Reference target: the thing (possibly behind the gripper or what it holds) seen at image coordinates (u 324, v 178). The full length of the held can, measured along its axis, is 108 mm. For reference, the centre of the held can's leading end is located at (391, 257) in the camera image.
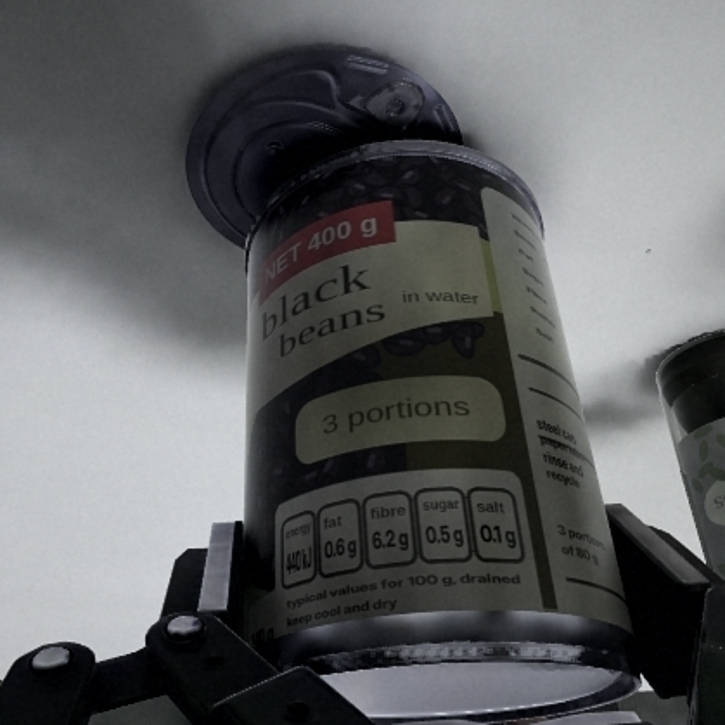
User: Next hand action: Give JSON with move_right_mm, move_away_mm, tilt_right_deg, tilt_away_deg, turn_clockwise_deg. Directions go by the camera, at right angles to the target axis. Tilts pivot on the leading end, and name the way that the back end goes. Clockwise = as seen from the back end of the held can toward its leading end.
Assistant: {"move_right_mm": -15.2, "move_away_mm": -17.2, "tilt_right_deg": 0, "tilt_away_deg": 0, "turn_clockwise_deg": 0}
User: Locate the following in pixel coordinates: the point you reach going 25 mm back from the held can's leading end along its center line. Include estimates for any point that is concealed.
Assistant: (399, 337)
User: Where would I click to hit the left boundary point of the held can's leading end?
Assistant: (247, 271)
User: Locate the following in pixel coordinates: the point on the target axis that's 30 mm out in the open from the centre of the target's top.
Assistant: (328, 275)
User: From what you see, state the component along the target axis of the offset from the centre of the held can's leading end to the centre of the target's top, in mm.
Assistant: 11.8
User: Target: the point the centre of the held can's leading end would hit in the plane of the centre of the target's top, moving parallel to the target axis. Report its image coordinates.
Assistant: (387, 222)
